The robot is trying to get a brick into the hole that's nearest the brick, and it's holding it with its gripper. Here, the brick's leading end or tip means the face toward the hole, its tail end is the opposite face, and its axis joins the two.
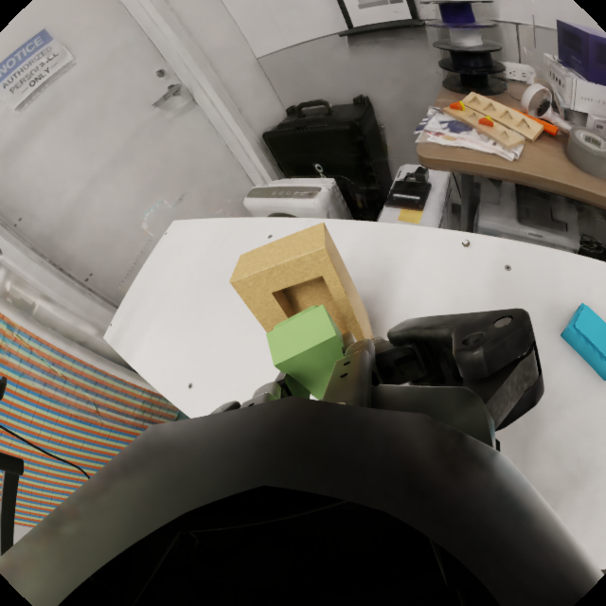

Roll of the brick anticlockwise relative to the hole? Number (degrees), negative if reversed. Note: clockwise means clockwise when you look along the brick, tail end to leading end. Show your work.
Across its leading end, its midline runs from (295, 351) to (335, 330)
Matched to the hole, that would run from (295, 350) to (335, 331)
So it's rolled about 1° anticlockwise
Final answer: +1
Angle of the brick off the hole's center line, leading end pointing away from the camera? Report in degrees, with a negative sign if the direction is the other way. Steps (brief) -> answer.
Leading end at (315, 341)
20 mm back along its center line: (325, 369)
If it were straight, that would be at (314, 369)
The difference has a component of 2.1 px further from the camera
At about 1.08 px/mm, that's 2.1 / 1.08 = 1.9 mm
Its tail end leans asin(1.9 / 20) = 5° that way, so its leading end points nearer to the camera
Final answer: -5
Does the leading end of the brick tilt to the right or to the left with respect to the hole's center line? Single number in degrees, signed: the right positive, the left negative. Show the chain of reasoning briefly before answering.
Leading end at (315, 341)
20 mm back along its center line: (325, 369)
If it were straight, that would be at (314, 369)
The difference has a component of 11.3 px to the right
At about 1.86 px/mm, that's 11.3 / 1.86 = 6.1 mm
Its tail end leans asin(6.1 / 20) = 18° that way, so its leading end points to the left
Final answer: -18
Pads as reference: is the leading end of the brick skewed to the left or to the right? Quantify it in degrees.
Left, 1°
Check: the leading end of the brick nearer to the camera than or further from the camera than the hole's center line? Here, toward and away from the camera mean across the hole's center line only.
Nearer
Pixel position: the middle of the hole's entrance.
(317, 321)
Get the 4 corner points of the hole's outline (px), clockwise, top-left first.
(271, 292), (322, 275), (355, 345), (313, 356)
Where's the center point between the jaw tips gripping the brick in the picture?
(325, 362)
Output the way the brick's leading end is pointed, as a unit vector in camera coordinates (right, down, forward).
[-0.27, -0.69, 0.67]
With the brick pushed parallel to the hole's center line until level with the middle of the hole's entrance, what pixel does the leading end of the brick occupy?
(315, 315)
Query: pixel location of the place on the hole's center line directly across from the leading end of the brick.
(317, 346)
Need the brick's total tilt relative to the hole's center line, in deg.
19°
